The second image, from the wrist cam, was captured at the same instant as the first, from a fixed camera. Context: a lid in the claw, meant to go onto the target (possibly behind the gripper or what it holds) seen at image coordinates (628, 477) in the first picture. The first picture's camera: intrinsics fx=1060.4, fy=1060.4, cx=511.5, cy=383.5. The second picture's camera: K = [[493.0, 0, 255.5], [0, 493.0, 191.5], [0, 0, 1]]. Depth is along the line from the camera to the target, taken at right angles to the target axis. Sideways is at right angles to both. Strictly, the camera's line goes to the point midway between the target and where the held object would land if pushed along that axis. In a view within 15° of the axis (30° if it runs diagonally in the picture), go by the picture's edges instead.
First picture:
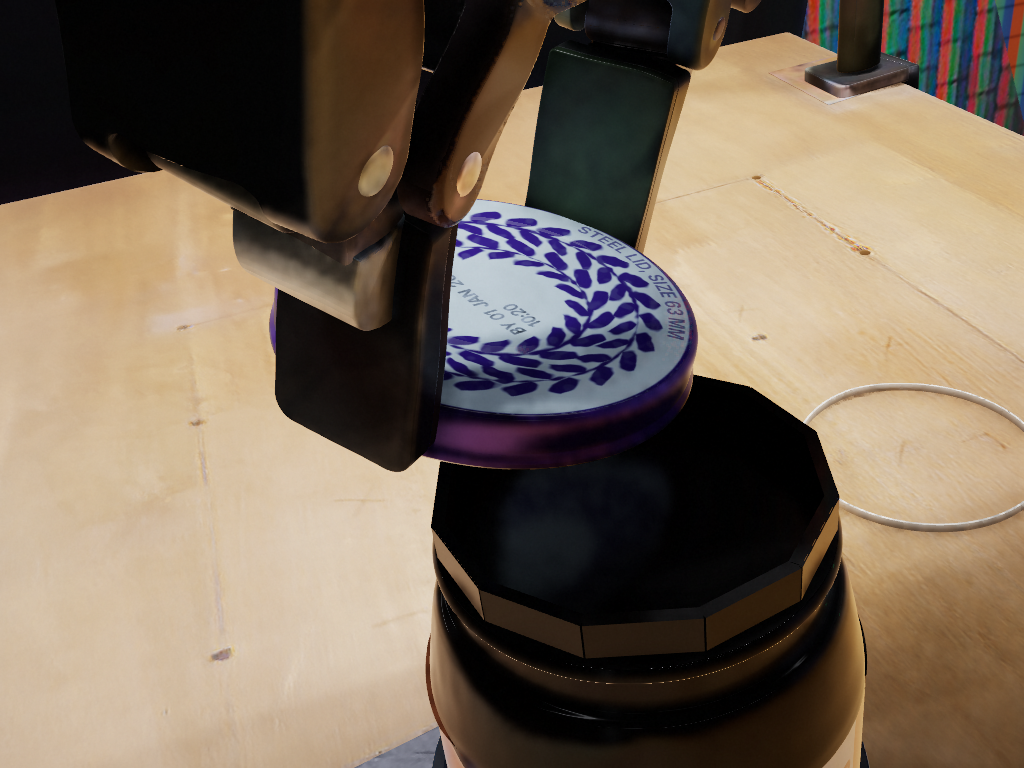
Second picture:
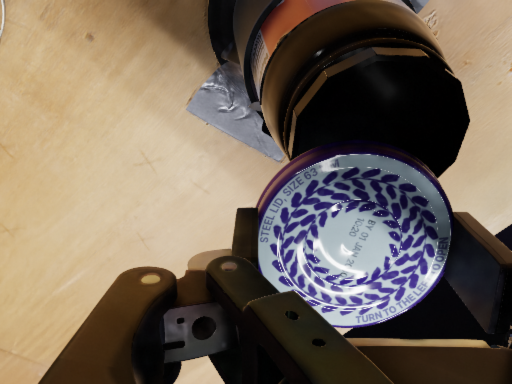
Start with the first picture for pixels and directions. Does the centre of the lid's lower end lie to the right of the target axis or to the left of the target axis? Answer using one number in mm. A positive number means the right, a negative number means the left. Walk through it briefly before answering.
Leading end at (484, 334), target at (628, 477)
Gap along the axis ≈ 13.7 mm
Pushed straight on, it lands at (495, 405)
Its miss has a component of 122.5 px to the left
Scale that way ≈ 6.36 px/mm
Offset = 122.5 / 6.36 = 19.3 mm
Answer: -19.3
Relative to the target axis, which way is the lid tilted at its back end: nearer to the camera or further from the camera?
nearer
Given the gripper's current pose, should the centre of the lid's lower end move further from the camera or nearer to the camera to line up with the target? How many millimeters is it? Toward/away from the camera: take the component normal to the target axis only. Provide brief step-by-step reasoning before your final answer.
The first picture: leading end at (484, 334), target at (628, 477)
The second picture: leading end at (349, 234), target at (380, 140)
Let g be the gap along the axis, d the offset away from the first picture's camera, and s the offset to the right in the first picture
s ≈ -19.3 mm
In the first picture it looks 24.2 mm out along the axis: 0.78 g + 0.62 d + 0.05 s = 24.2
In the second picture it looks -24.3 mm across the axis (right is positive): -1.0 d + 0.07 s = -24.3
Solving: g = 14.0 mm, d = 22.9 mm
Answer: nearer, 22.9 mm
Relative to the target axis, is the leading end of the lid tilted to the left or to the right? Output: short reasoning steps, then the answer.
Leading end at (484, 334)
10 mm back along its center line: (493, 280)
If it were straight, that would be at (476, 279)
The difference has a component of 16.7 px to the right
At about 6.46 px/mm, that's 16.7 / 6.46 = 2.6 mm
Its back end leans asin(2.6 / 10) = 15° that way, so its leading end points to the left
Answer: left
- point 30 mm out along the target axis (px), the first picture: (614, 300)
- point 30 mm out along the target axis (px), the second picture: (412, 194)
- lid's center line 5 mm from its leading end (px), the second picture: (352, 241)
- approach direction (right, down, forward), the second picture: [-0.10, -0.59, 0.80]
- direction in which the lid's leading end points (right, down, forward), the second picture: [0.00, -0.38, 0.93]
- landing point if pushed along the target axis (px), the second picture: (339, 209)
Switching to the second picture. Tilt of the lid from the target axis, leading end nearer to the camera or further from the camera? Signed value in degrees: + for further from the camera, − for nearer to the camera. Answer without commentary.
15
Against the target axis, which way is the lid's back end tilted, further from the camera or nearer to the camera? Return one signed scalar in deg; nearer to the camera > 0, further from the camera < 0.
15
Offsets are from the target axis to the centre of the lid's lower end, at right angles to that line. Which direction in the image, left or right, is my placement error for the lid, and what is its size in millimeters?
Left, 22.2 mm
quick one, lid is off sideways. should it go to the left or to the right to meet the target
to the right
